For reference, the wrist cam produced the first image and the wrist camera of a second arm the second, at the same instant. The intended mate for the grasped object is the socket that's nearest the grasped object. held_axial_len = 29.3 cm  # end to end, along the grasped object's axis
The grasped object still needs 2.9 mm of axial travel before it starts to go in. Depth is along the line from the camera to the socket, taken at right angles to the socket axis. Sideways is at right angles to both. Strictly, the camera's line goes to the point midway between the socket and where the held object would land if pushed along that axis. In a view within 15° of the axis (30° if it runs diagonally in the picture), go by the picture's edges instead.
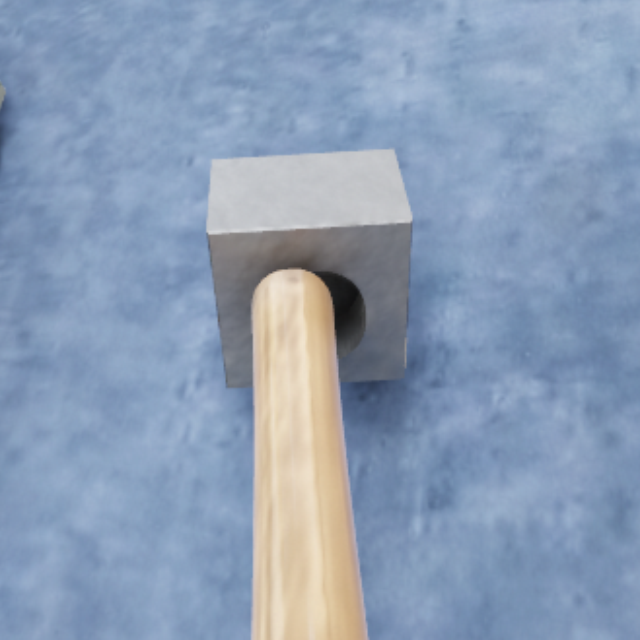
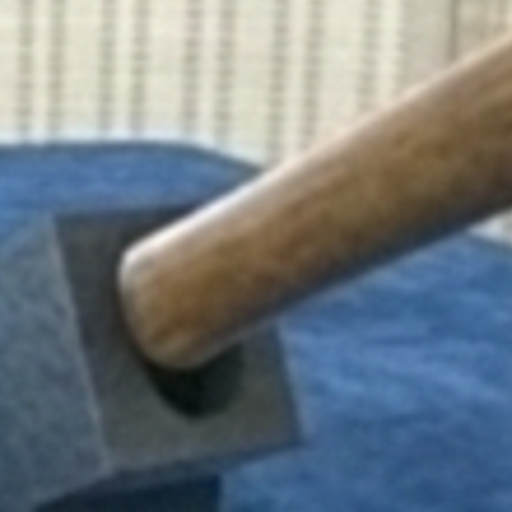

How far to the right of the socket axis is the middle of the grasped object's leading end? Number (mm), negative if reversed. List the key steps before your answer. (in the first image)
Leading end at (292, 306), socket at (317, 319)
Gap along the axis ≈ 2.9 mm
Pushed straight in, it lands at (292, 299)
Its miss has a component of 23.5 px to the left
Scale that way ≈ 3.87 px/mm
Offset = 23.5 / 3.87 = 6.1 mm
Answer: -6.1
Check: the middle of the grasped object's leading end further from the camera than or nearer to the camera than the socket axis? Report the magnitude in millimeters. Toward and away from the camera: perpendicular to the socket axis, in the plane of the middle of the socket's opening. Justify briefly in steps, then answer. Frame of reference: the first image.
The first image: leading end at (292, 306), socket at (317, 319)
The second image: leading end at (163, 307), socket at (188, 342)
Let g be the gap along the axis, d the offset away from the first image's camera, and s the offset to the right in the first image
s ≈ -6.1 mm
In the first image it looks -3.6 mm out along the axis: 0.68 g + 0.74 d + 0.02 s = -3.6
In the second image it looks -8.7 mm across the axis (down is positive): 0.97 d + 0.25 s = -8.7
Solving: g = 2.9 mm, d = -7.4 mm
Answer: nearer, 7.4 mm
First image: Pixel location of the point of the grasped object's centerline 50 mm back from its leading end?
(301, 467)
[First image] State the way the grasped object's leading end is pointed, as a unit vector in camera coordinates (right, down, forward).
[-0.02, -0.57, 0.82]
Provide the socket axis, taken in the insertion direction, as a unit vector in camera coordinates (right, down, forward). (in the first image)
[-0.02, -0.58, 0.81]
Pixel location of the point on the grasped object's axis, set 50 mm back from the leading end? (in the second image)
(305, 229)
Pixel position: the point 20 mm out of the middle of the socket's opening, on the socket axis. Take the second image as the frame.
(242, 316)
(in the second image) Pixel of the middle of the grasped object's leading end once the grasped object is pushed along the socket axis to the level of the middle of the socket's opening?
(155, 311)
